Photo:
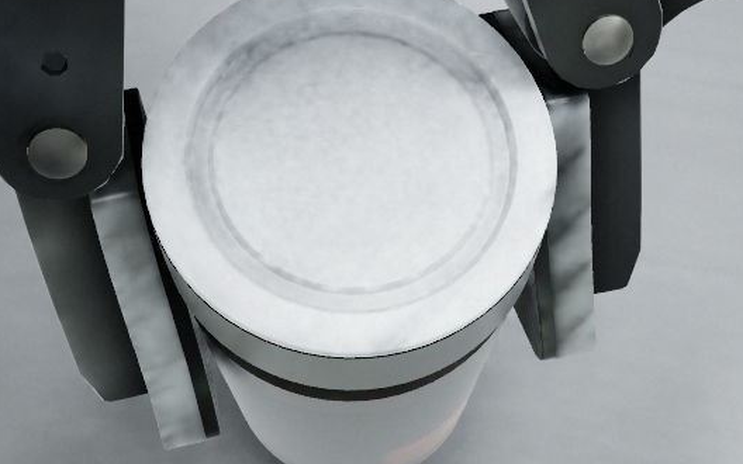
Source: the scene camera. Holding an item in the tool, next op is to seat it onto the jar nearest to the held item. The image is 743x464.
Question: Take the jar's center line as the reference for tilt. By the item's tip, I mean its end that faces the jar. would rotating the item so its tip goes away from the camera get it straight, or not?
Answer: yes
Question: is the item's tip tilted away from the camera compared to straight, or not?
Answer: no
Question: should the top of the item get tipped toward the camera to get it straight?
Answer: yes
